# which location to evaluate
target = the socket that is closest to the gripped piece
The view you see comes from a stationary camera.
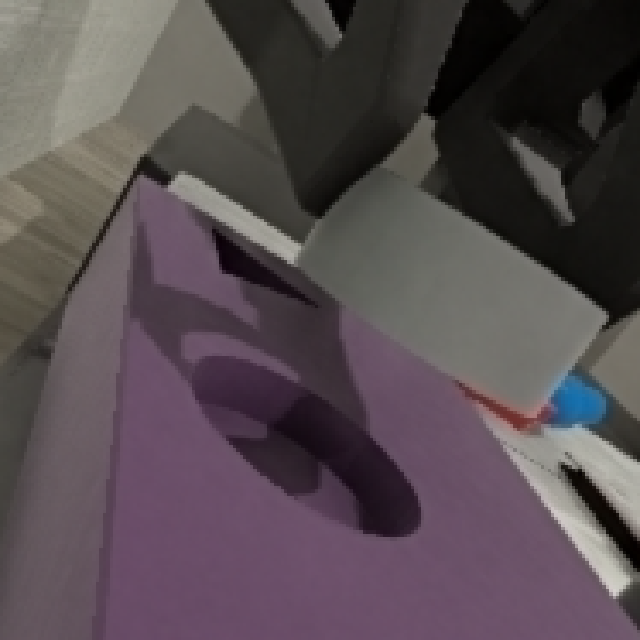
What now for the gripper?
Tilt the gripped piece's rear end 3° to the right and 5° toward the viewer, pivoting on its bottom. Move the gripped piece 2 mm to the left and 1 mm toward the viewer. Then slide it straight in.

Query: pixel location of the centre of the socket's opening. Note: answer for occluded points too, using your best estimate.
(309, 439)

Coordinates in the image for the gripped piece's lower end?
(414, 335)

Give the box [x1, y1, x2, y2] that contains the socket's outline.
[190, 355, 421, 537]

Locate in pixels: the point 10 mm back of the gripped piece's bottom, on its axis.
(474, 245)

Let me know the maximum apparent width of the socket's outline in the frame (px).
278

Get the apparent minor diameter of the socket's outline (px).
98

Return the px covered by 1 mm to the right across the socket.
9.8

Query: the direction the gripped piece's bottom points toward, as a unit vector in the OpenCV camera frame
[-0.53, 0.82, 0.24]

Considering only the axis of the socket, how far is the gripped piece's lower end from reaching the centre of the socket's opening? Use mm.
15 mm

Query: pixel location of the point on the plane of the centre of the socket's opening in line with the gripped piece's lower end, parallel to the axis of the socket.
(328, 449)

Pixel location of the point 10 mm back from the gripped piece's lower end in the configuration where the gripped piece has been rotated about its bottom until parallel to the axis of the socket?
(478, 248)

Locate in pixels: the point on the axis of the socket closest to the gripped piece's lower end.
(394, 322)
